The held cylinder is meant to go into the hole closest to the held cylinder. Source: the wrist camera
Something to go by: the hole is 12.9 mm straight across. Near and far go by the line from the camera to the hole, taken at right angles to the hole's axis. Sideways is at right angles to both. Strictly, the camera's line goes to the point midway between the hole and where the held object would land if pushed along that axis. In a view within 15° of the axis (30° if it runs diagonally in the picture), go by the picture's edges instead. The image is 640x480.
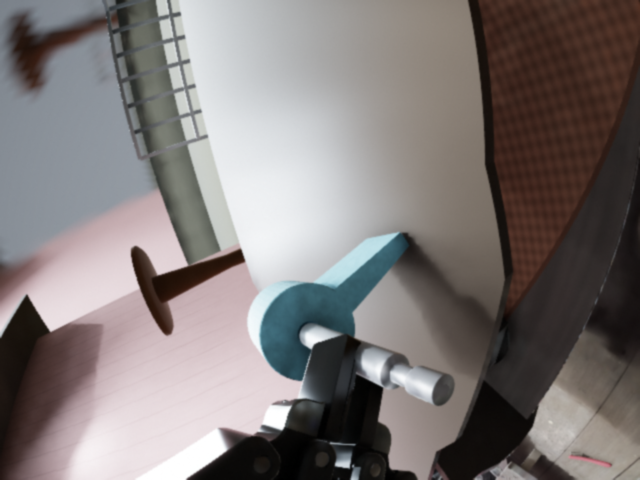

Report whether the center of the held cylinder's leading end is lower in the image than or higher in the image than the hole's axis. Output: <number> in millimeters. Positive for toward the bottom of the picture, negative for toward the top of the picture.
0.3

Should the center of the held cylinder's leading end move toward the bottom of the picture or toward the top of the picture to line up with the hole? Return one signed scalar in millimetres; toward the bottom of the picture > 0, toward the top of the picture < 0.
-0.3

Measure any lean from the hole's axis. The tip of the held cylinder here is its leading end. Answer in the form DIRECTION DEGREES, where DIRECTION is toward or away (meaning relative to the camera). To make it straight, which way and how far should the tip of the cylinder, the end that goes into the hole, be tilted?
away 4

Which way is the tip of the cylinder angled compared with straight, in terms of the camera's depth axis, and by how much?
Toward the camera, 4°
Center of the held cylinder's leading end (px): [310, 334]
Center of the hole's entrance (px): [310, 333]
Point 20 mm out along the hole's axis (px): [325, 342]
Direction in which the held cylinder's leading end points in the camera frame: [-0.43, 0.08, 0.90]
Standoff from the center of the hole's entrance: 2.1 mm
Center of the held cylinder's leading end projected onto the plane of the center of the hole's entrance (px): [309, 333]
